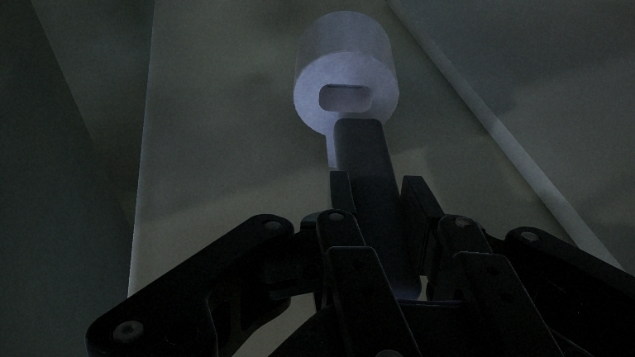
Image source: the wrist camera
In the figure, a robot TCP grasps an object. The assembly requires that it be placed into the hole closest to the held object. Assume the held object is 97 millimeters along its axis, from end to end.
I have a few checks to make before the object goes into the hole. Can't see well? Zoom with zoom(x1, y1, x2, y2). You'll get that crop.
zoom(240, 50, 480, 290)
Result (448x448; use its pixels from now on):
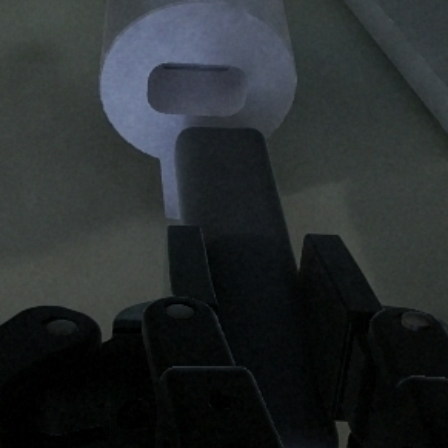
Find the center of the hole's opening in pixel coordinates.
(197, 90)
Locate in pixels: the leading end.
(218, 140)
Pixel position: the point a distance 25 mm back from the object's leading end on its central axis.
(229, 203)
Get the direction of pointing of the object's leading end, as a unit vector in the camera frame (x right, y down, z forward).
[-0.04, -0.70, 0.71]
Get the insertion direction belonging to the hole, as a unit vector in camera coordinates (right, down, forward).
[0.02, -0.72, 0.69]
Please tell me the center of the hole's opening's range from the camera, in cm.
21.4 cm
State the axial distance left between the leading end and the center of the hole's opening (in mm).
8 mm
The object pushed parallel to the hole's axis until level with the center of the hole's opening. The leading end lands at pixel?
(216, 122)
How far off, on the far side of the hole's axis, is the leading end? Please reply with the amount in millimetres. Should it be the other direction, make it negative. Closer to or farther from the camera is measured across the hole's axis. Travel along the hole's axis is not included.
11
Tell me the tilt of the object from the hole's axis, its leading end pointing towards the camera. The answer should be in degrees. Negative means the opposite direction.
-1
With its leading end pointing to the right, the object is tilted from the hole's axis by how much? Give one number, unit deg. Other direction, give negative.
-4
